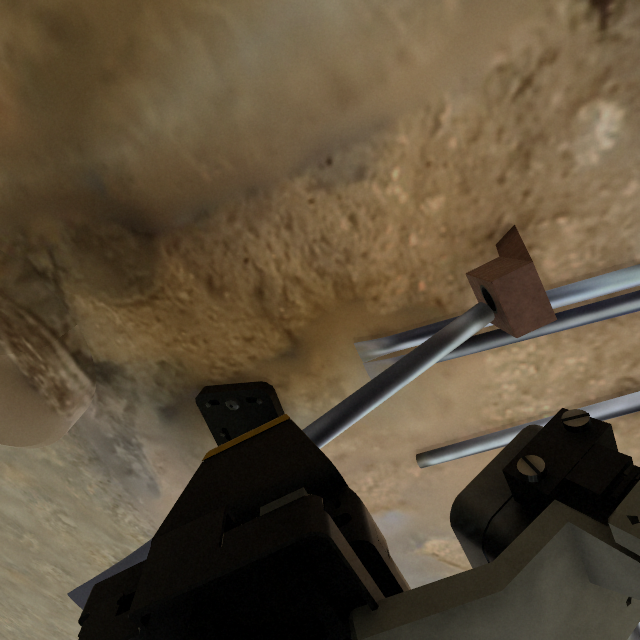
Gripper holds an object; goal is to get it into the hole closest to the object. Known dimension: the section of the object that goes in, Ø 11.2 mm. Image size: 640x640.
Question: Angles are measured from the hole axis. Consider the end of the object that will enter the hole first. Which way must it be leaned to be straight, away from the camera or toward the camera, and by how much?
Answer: Toward the camera, 19°
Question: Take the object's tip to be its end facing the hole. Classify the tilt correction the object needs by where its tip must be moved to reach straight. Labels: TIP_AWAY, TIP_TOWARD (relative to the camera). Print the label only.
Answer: TIP_TOWARD
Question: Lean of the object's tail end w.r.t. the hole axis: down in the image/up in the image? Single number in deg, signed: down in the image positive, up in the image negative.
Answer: 9
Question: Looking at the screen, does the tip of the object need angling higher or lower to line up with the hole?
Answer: Lower
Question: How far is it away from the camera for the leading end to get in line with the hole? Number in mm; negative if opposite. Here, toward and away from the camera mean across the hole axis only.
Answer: 0
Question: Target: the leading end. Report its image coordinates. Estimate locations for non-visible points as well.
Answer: [485, 311]
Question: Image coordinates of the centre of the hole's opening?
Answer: [488, 299]
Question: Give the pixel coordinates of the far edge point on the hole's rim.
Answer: [485, 300]
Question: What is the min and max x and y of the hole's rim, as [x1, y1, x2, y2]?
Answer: [481, 287, 495, 311]
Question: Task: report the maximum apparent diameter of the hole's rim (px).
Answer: 27
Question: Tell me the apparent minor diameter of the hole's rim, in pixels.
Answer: 7
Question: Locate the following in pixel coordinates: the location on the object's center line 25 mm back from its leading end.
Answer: [448, 338]
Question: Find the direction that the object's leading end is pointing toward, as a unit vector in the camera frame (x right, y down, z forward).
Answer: [0.81, -0.54, 0.22]
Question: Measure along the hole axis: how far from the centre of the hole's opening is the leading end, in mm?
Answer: 4 mm
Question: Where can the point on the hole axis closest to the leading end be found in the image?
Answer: [480, 303]
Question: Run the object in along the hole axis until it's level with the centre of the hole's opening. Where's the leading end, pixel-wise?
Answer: [493, 307]
